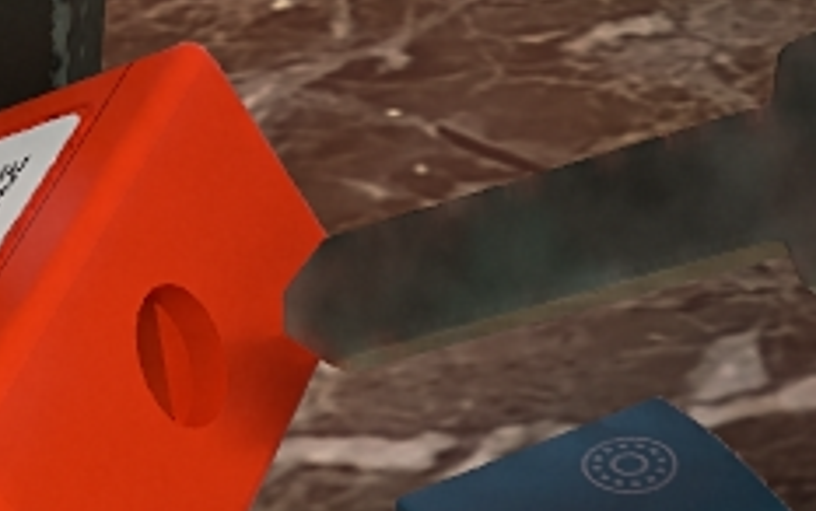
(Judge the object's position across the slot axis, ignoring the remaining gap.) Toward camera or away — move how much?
1.6 mm away from the camera.
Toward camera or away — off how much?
1.6 mm toward the camera.
